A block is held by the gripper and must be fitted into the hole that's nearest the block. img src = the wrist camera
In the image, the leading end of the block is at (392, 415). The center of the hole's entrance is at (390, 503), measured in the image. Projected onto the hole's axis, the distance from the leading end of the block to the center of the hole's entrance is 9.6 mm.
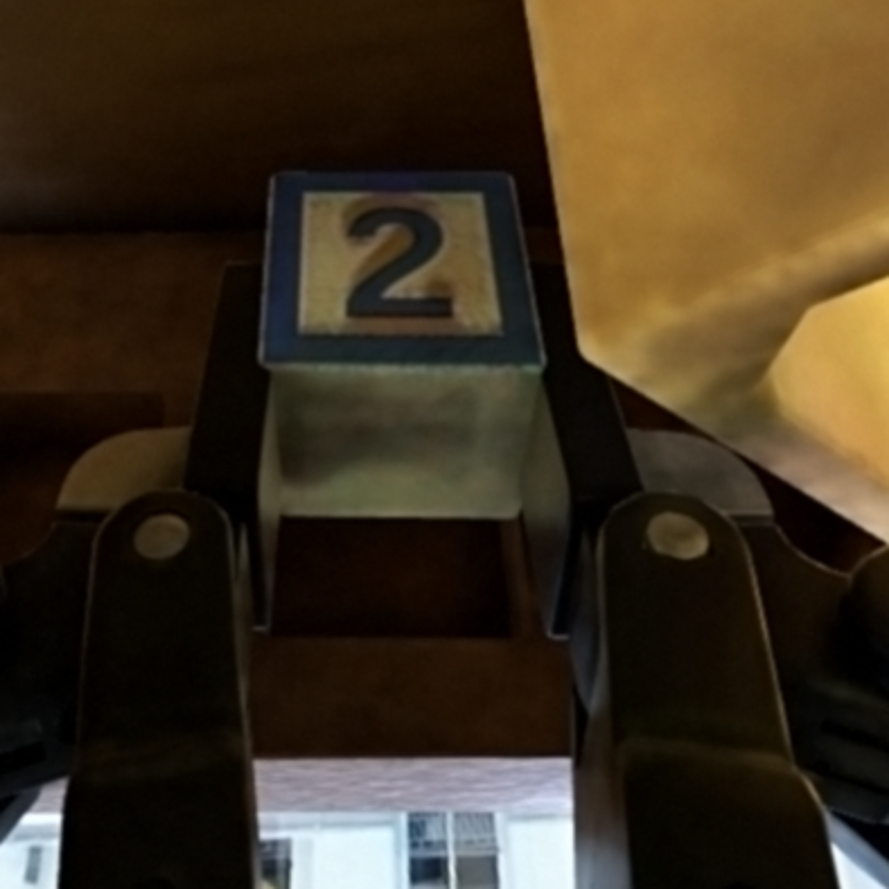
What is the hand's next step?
Swing the block's back end 9° toward the camera, pivoting on its leading end. Move the block 8.1 mm toward the camera. Then slide it straight in.
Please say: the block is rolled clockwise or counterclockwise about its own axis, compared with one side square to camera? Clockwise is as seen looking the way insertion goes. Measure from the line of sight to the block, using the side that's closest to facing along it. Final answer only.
Counterclockwise
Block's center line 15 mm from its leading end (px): (395, 343)
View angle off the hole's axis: 22°
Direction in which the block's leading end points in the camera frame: [0.02, 0.73, 0.69]
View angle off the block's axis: 36°
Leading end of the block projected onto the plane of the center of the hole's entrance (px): (390, 447)
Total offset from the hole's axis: 8.1 mm
